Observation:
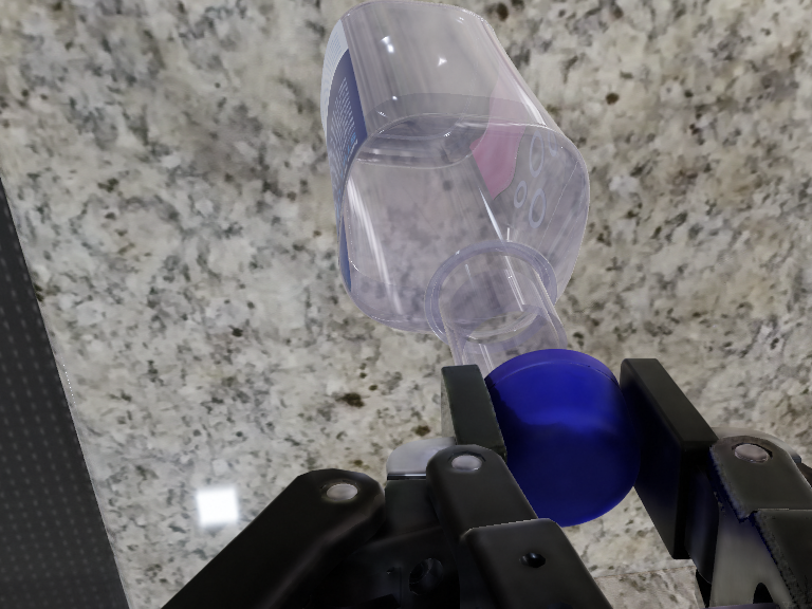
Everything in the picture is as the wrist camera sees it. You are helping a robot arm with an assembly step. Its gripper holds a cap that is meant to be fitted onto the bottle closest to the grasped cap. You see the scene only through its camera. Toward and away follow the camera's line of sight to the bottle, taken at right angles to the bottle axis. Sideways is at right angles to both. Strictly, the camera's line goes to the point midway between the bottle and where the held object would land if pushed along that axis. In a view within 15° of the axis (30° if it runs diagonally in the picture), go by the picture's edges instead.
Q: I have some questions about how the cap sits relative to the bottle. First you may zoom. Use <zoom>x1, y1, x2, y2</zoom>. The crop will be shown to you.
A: <zoom>370, 210, 690, 530</zoom>
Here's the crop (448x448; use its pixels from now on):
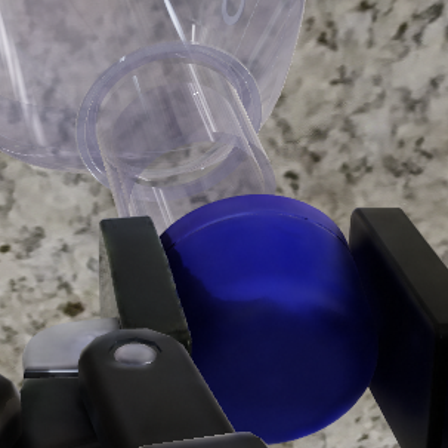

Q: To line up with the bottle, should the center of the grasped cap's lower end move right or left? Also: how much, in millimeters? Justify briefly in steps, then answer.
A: Leading end at (244, 277), bottle at (197, 198)
Gap along the axis ≈ 19.6 mm
Pushed straight on, it lands at (211, 195)
Its miss has a component of 14.7 px right
Scale that way ≈ 6.42 px/mm
Offset = 14.7 / 6.42 = 2.3 mm
Answer: left, 2.3 mm

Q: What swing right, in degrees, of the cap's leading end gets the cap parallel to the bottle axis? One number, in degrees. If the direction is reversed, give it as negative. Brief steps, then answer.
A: Leading end at (244, 277)
20 mm back along its center line: (272, 381)
If it were straight, that would be at (284, 378)
The difference has a component of 11.7 px left
At about 7.76 px/mm, that's 11.7 / 7.76 = 1.5 mm
Its back end leans asin(1.5 / 20) = 4° that way, so its leading end points right
Answer: -4
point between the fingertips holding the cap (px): (244, 275)
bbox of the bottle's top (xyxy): [117, 131, 276, 260]
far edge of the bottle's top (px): (219, 255)
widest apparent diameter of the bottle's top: 162 px
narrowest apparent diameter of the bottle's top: 124 px
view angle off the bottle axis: 40°
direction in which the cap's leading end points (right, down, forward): [-0.05, -0.57, 0.82]
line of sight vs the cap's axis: 43°
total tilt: 4°
